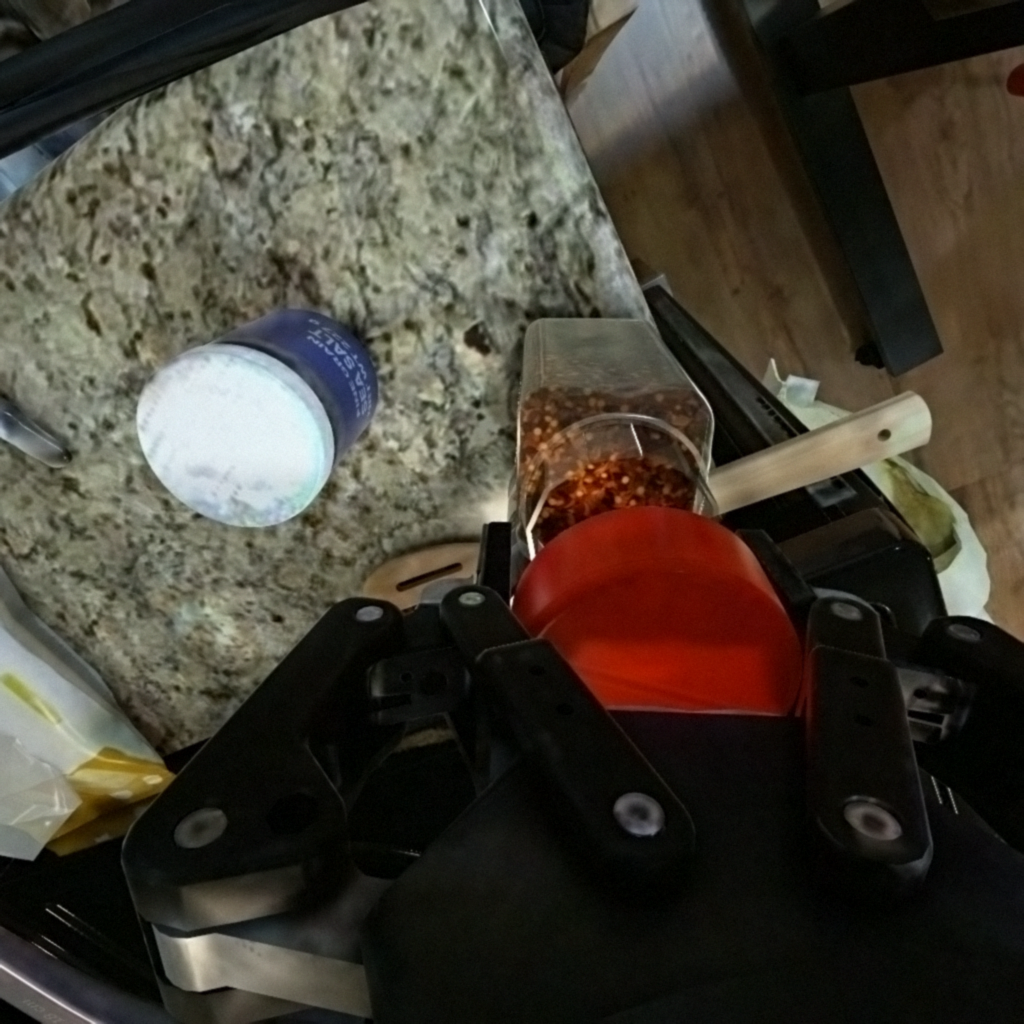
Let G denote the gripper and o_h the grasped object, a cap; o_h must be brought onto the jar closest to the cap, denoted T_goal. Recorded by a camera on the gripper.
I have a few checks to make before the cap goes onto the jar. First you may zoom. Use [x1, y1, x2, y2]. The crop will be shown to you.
[450, 380, 840, 770]
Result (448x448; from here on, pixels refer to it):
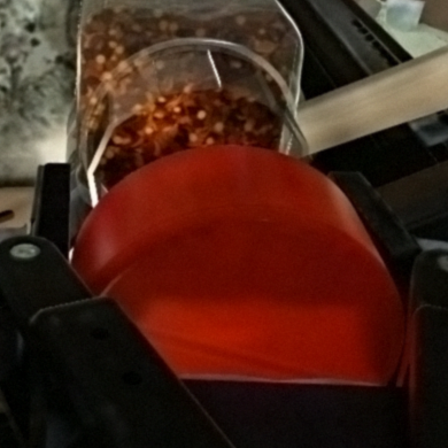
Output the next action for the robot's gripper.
Move the cap 2.9 mm to the near side. Then push it straight on.
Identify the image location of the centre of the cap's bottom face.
x=215, y=273
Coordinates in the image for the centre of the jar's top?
x=198, y=184
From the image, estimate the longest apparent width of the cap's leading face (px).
296 px
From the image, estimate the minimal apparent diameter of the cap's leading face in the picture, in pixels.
233 px
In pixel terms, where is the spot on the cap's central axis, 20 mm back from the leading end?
x=232, y=347
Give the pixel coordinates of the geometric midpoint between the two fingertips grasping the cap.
x=191, y=201
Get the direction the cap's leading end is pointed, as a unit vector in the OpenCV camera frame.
[0.03, -0.47, 0.88]
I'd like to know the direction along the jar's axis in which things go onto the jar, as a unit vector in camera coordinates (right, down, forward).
[0.04, -0.48, 0.88]
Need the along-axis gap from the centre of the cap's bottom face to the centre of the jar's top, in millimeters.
28.3 mm
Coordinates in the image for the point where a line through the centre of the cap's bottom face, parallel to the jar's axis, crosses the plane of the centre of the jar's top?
x=198, y=195
